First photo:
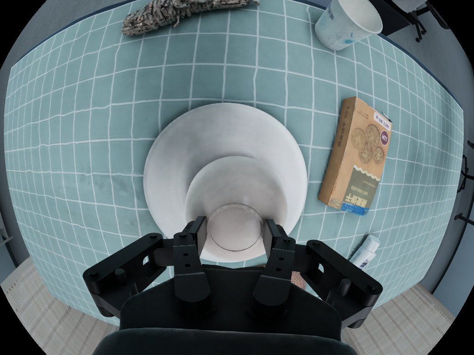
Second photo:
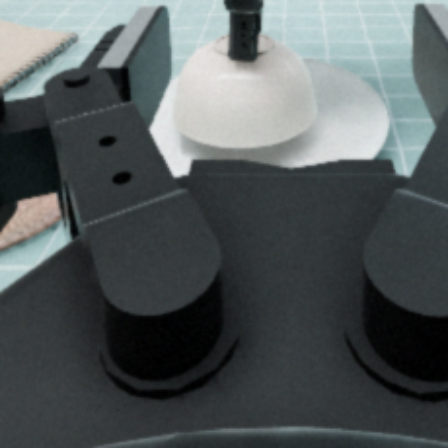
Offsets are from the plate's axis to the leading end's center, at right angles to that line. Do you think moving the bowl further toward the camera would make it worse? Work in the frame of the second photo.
Yes
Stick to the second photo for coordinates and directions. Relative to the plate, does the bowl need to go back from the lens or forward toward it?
Back from the lens, 10.8 mm.
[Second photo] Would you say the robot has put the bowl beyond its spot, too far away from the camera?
No
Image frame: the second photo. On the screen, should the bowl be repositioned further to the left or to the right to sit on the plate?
It should be repositioned further to the right.
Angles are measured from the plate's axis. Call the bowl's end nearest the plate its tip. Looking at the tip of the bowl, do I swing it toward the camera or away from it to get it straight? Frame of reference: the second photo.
Away
